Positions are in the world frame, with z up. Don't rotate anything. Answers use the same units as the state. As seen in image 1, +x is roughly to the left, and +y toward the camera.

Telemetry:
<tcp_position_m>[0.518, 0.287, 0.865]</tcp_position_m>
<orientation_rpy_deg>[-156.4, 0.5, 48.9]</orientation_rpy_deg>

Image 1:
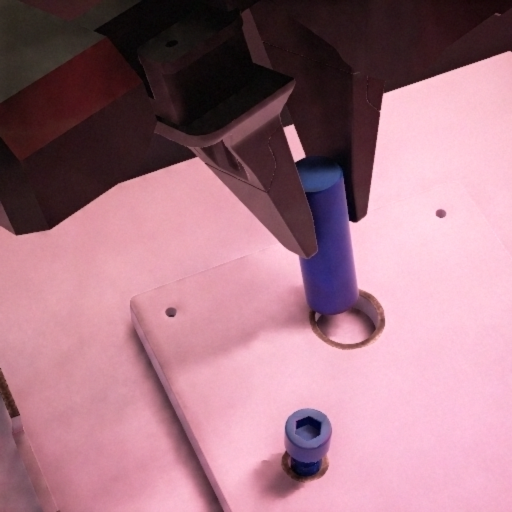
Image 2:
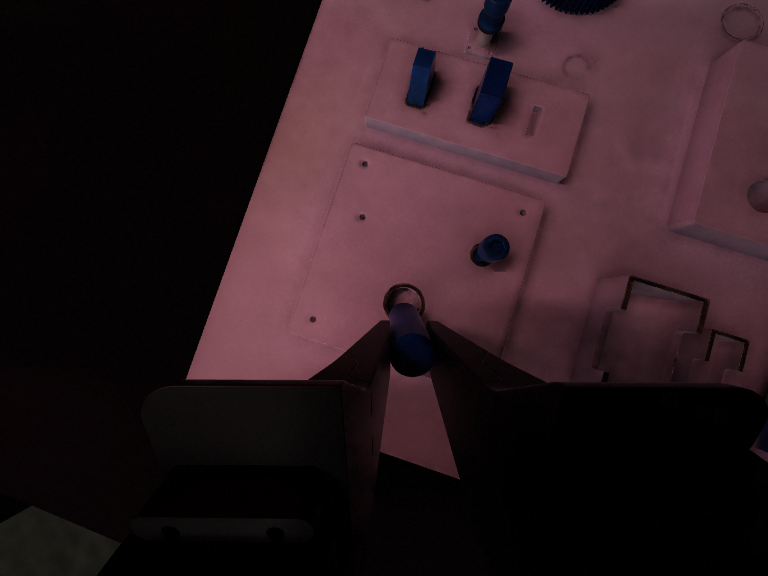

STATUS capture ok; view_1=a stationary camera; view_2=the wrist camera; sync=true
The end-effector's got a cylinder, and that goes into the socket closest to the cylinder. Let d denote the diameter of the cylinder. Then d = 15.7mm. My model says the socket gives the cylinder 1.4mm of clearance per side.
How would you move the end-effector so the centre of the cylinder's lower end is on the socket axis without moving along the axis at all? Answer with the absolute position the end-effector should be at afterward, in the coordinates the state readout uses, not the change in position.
[0.513, 0.292, 0.865]
